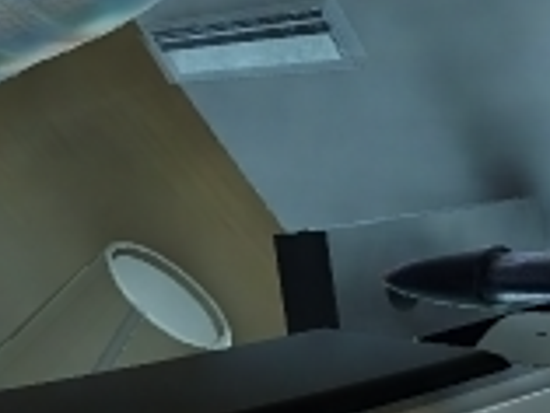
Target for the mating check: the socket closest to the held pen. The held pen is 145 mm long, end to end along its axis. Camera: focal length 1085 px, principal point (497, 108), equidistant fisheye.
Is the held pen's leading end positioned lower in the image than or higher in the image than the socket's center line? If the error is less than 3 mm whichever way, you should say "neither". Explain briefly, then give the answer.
Leading end at (386, 278), socket at (403, 289)
Gap along the axis ≈ 3.9 mm
Pushed straight in, it lands at (371, 279)
Its miss has a component of 11.3 px toward the top of the picture
Scale that way ≈ 5.59 px/mm
Offset = 11.3 / 5.59 = 2.0 mm
=> neither

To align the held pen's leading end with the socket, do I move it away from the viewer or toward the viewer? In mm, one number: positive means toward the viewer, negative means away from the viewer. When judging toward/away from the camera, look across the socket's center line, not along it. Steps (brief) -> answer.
Leading end at (386, 278), socket at (403, 289)
Gap along the axis ≈ 3.9 mm
Pushed straight in, it lands at (371, 279)
Its miss has a component of 32.0 px toward the viewer
Scale that way ≈ 4.14 px/mm
Offset = 32.0 / 4.14 = 7.7 mm
=> -7.7

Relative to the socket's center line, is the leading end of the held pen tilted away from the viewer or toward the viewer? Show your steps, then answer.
If it were straight, the held pen would be seen about 42° from end-on
It's seen about 35° from end-on
Its tail end leans 42 - 35 = 7° toward the viewer, so its leading end points away from the viewer
=> Away

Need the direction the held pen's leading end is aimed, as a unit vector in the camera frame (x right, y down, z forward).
[-0.66, 0.14, 0.74]

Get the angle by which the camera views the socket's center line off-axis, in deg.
43 degrees

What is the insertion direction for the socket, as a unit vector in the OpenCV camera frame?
[-0.74, 0.15, 0.65]

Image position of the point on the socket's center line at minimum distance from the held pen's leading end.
(418, 288)
